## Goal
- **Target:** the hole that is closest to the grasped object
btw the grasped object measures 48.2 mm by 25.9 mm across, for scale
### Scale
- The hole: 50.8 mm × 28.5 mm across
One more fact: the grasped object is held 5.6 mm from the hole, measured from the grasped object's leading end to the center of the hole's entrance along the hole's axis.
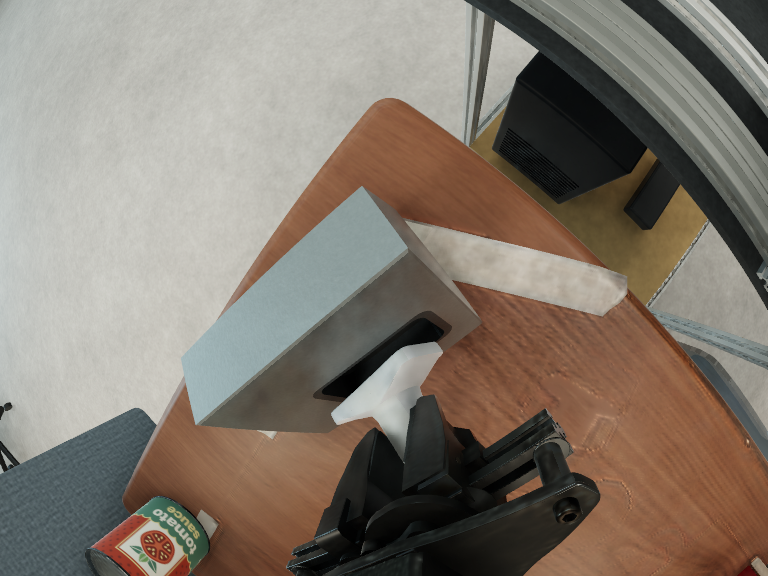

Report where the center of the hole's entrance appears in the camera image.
(384, 362)
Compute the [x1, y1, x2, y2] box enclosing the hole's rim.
[316, 314, 447, 399]
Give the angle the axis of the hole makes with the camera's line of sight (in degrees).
67
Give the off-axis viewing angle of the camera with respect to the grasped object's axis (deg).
75
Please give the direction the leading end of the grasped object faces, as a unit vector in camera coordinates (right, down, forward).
[-0.51, -0.74, 0.44]
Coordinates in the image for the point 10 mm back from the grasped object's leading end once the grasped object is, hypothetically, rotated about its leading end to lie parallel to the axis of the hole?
(393, 401)
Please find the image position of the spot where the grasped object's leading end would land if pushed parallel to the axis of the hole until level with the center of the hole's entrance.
(375, 368)
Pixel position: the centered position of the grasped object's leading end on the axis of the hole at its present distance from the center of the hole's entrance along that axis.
(390, 374)
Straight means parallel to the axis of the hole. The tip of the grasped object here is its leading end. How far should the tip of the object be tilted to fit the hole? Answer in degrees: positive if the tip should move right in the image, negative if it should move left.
+3°
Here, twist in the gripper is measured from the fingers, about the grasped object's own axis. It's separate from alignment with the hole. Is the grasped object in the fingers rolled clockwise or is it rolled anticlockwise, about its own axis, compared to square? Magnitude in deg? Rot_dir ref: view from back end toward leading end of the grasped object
12° anticlockwise
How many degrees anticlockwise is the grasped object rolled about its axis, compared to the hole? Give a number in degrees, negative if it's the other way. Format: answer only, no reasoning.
+17
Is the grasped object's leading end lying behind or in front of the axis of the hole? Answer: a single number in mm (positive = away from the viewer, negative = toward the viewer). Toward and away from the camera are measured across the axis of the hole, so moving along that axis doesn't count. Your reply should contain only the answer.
+0.5
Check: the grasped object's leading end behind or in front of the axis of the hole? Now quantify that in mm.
0.5 mm behind
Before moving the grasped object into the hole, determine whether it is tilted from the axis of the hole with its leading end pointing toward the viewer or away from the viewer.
toward
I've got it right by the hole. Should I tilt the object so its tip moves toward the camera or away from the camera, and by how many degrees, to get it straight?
Tip away from the camera, 6°
